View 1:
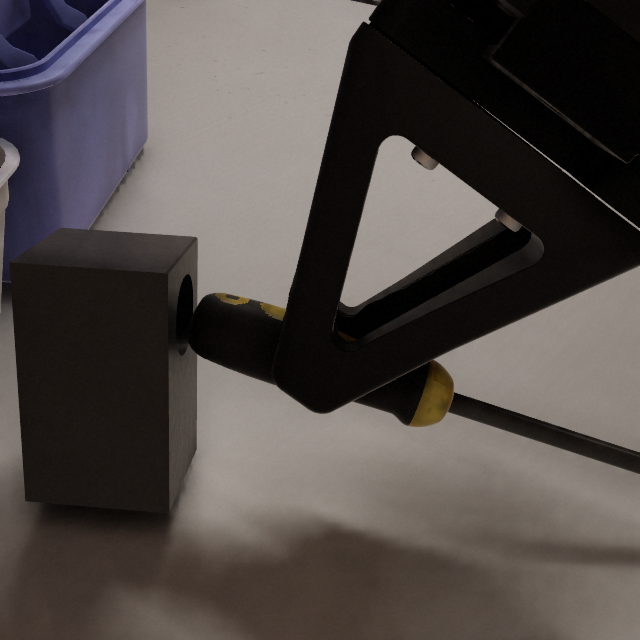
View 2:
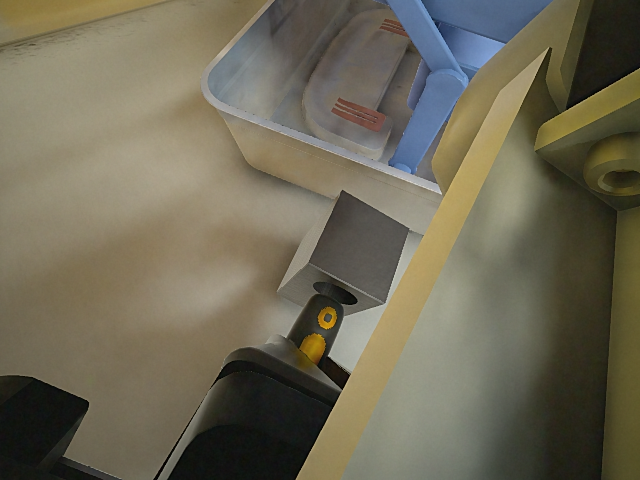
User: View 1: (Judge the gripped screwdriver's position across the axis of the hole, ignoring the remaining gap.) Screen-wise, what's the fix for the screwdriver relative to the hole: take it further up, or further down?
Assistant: Take it further up on the screen.
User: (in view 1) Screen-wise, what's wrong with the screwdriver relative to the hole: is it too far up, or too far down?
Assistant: It's too far down on the screen.
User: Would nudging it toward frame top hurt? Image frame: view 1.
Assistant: No
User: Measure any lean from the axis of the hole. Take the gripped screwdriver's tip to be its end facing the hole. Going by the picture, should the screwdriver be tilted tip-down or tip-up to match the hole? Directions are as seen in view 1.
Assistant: tip-down
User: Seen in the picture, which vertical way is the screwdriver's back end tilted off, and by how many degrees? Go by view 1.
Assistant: Down, 14°
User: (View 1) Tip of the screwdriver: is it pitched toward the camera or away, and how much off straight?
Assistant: Toward, 4°
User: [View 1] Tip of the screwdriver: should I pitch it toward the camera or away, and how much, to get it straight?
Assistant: Away, 4°
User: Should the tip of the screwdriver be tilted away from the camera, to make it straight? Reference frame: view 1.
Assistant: Yes
